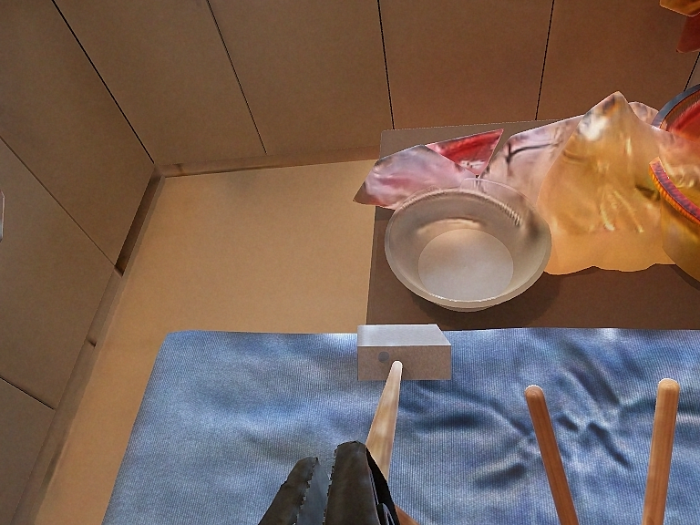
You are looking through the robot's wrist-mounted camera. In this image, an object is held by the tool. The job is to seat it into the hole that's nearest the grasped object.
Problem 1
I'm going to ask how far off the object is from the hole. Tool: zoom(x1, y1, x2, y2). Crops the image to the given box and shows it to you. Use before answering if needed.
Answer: zoom(350, 300, 450, 400)
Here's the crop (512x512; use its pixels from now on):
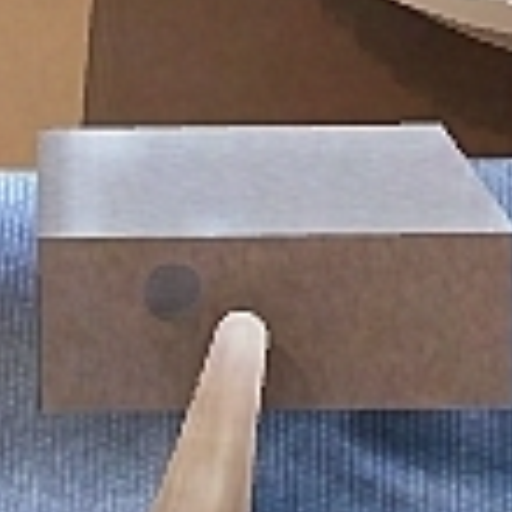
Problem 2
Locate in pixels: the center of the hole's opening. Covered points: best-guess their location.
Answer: (173, 293)
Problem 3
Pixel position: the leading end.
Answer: (241, 336)
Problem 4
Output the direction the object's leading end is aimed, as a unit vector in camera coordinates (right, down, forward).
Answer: [0.12, 0.03, 0.99]
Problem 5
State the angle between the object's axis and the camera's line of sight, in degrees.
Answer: 9
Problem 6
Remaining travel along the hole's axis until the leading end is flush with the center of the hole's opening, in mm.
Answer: Unclear from nearly end-on: roughly 0 to 10 mm. A side view would settle it.
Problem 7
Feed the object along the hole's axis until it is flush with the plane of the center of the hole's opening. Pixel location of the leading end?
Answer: (238, 325)
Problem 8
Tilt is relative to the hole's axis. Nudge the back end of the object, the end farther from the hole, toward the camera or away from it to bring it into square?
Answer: Away from it
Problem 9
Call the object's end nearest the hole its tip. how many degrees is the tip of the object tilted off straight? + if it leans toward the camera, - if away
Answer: -8°
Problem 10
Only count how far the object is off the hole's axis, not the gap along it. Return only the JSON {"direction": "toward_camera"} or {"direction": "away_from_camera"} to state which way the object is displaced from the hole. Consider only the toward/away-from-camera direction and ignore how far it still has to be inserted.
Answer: {"direction": "away_from_camera"}
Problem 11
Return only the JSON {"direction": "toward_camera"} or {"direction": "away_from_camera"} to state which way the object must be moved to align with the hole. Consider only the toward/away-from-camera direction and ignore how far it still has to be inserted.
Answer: {"direction": "toward_camera"}
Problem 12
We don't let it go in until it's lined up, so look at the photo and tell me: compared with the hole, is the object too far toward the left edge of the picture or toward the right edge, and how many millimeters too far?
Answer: Toward the right edge, 6.4 mm
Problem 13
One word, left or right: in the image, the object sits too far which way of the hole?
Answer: right
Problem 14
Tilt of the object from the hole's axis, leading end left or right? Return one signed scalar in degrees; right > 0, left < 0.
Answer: 4
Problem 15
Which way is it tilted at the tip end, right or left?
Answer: right
